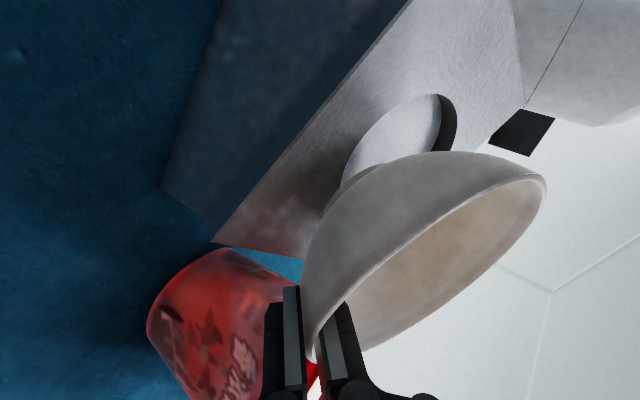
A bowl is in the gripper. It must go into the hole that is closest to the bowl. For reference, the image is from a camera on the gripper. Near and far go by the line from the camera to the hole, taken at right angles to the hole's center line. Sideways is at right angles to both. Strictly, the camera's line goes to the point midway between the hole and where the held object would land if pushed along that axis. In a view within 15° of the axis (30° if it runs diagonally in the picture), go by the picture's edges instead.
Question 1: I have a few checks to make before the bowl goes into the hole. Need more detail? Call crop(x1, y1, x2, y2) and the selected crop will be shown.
crop(200, 20, 530, 350)
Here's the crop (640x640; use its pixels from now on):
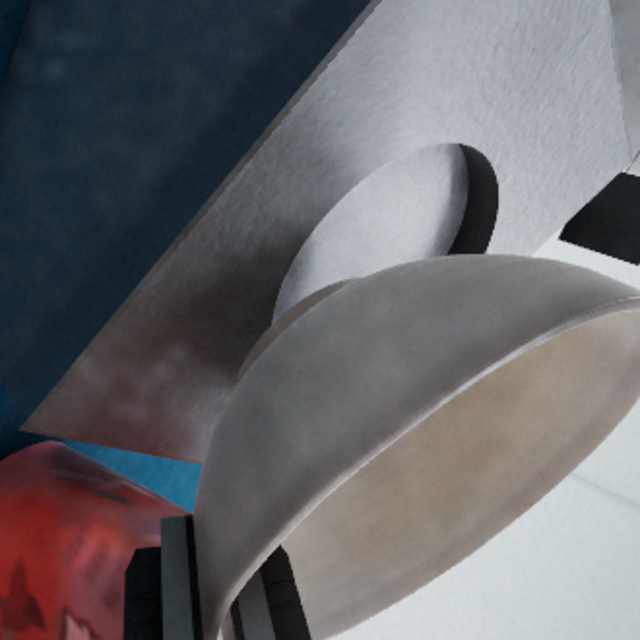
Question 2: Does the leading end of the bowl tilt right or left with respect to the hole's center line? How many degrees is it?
0.2° left
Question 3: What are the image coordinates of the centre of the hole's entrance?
[389, 278]
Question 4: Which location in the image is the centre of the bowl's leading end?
[319, 359]
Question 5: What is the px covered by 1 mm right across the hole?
3.5
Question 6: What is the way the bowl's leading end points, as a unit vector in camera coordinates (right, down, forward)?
[-0.45, -0.66, 0.61]
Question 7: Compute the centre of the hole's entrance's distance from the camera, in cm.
17.0 cm
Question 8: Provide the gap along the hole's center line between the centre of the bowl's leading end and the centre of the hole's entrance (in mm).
10
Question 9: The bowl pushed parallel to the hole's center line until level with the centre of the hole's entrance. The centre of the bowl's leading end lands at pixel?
[301, 336]
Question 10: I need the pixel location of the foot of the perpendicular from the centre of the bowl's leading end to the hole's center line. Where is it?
[411, 298]
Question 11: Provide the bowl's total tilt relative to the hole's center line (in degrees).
0.7
